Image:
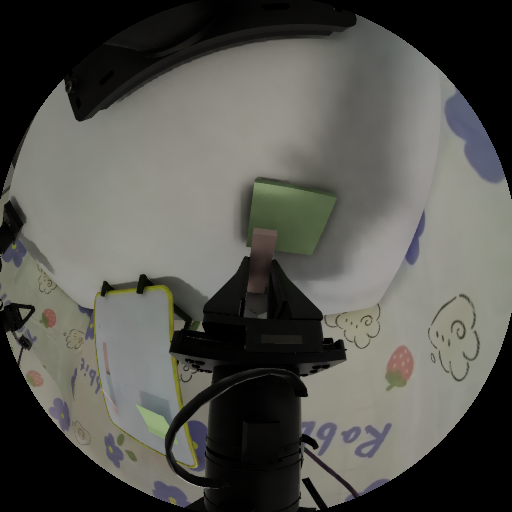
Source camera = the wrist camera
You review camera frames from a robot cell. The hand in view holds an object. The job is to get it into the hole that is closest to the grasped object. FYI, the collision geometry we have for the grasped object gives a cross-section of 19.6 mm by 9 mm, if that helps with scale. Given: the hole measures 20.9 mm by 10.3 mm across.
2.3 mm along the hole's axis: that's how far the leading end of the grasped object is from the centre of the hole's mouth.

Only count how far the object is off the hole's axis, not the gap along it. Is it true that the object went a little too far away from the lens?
No

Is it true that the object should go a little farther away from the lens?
Yes

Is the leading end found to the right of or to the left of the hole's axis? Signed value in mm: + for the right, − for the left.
-4.9

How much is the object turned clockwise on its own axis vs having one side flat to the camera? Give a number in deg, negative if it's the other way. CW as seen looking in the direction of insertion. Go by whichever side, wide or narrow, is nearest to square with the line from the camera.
-6

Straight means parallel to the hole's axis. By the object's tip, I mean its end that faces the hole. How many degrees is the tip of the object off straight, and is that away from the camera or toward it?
5°, toward the camera

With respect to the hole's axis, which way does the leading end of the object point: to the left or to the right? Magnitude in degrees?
right, 1°

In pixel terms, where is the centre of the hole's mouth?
[259, 290]

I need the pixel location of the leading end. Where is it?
[255, 289]

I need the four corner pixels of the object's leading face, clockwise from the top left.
[246, 285], [263, 287], [263, 293], [245, 292]

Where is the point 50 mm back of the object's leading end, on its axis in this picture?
[261, 255]

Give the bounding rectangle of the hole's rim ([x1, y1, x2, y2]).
[249, 285, 268, 294]

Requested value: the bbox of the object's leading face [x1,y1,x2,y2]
[245, 285, 263, 293]

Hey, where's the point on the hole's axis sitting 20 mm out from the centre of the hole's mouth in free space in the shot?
[262, 279]

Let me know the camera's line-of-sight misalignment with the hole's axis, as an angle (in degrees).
34°

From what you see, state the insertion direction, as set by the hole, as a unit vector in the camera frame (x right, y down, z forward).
[-0.12, 0.69, 0.72]

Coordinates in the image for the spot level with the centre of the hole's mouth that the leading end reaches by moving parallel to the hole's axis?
[254, 290]
